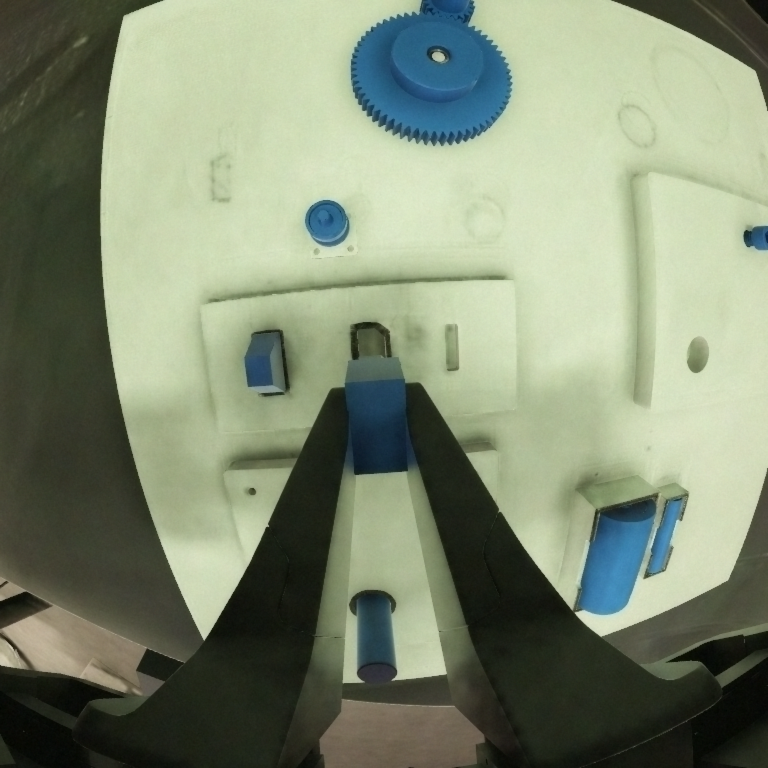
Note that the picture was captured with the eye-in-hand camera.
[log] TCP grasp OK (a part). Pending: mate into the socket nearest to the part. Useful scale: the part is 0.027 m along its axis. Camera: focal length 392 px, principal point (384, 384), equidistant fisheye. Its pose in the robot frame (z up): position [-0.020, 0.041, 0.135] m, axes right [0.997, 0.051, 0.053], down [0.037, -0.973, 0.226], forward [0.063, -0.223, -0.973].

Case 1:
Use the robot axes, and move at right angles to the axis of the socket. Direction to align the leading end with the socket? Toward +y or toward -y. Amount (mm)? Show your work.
Move to the right ≈ 0.0 mm, along [1.00, 0.05, 0.00]
Move toward the bottom of the picture ≈ -2.9 mm, along [0.05, -1.00, 0.00]
y: 0.0 × 0.05 + -2.9 × -1.0 = 2.9 mm
Answer: +y, 2.9 mm
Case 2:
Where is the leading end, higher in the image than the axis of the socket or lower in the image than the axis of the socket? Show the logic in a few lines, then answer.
Leading end at (375, 385), socket at (372, 354)
Gap along the axis ≈ 35.6 mm
Pushed straight in, it lands at (372, 362)
Its miss has a component of 8.1 px toward the bottom of the picture
Scale that way ≈ 2.79 px/mm
Offset = 8.1 / 2.79 = 2.9 mm
Answer: lower
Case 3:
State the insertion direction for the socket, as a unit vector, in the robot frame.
[0.00, 0.00, -1.00]
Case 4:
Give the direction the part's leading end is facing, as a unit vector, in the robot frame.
[0.01, 0.11, -0.99]
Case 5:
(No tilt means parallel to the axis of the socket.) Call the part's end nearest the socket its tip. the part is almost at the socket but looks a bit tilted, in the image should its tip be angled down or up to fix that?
its tip should be angled down.
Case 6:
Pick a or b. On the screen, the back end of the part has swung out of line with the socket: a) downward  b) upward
a
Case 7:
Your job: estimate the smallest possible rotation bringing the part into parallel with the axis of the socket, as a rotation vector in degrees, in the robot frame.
[-6, 1, 0]
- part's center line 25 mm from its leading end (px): (378, 426)
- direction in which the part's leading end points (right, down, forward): [-0.04, -0.33, 0.94]
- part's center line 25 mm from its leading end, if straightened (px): (379, 413)
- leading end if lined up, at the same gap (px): (375, 374)
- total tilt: 6°
